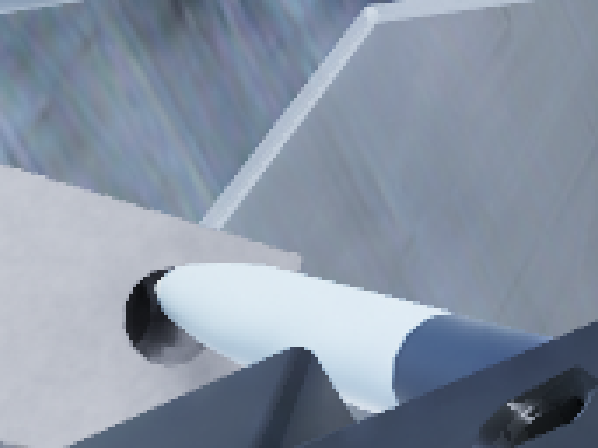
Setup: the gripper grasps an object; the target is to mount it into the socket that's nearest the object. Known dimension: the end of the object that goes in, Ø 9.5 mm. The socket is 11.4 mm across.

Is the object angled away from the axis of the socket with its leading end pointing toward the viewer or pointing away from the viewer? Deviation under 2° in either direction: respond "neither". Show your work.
Leading end at (166, 288)
50 mm back along its center line: (342, 340)
If it were straight, that would be at (355, 305)
The difference has a component of 8.7 px toward the viewer
At about 9.6 px/mm, that's 8.7 / 9.6 = 0.9 mm
Its back end leans asin(0.9 / 50) = 1° that way, so its leading end points away from the viewer
=> neither

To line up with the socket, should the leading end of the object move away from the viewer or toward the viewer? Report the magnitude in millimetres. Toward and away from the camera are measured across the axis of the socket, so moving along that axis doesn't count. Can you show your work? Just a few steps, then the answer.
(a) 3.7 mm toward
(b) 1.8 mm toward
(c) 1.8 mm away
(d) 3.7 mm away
Leading end at (166, 288), socket at (170, 317)
Gap along the axis ≈ 7.4 mm
Pushed straight in, it lands at (143, 286)
Its miss has a component of 30.2 px toward the viewer
Scale that way ≈ 8.2 px/mm
Offset = 30.2 / 8.2 = 3.7 mm
=> d

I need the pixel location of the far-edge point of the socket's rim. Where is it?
(216, 321)

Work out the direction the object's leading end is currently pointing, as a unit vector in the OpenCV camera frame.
[-0.43, -0.17, 0.89]

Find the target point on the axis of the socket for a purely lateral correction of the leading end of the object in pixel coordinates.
(194, 319)

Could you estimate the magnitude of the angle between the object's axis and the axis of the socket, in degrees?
4°

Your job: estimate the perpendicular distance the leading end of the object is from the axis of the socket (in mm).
4.9 mm
